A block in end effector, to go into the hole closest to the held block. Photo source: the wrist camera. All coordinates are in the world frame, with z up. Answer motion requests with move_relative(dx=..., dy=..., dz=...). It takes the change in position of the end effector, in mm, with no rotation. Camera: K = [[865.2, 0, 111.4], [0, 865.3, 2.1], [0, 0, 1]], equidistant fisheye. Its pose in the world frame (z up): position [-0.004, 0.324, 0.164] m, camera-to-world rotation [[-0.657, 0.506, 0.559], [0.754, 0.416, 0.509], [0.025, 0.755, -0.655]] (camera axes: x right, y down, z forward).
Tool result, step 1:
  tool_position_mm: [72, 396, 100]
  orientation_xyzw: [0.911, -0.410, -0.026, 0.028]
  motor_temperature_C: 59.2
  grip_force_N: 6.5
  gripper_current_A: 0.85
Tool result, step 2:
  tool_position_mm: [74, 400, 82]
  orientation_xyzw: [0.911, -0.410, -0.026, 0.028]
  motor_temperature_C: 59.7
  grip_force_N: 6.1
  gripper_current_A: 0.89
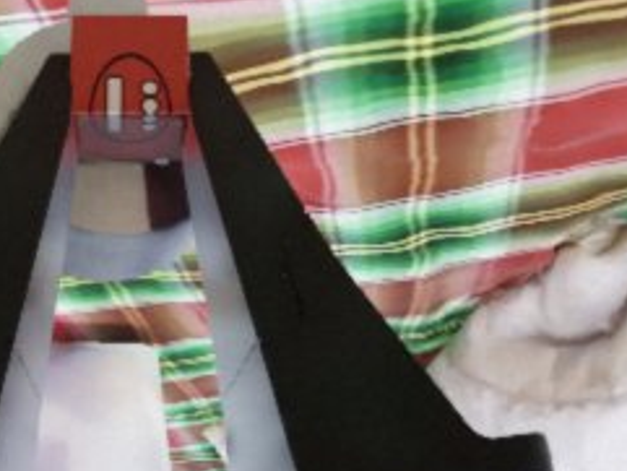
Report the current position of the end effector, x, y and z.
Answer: [74, 400, 82]
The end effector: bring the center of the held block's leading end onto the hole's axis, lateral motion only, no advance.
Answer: move_relative(dx=1, dy=-1, dz=-2)
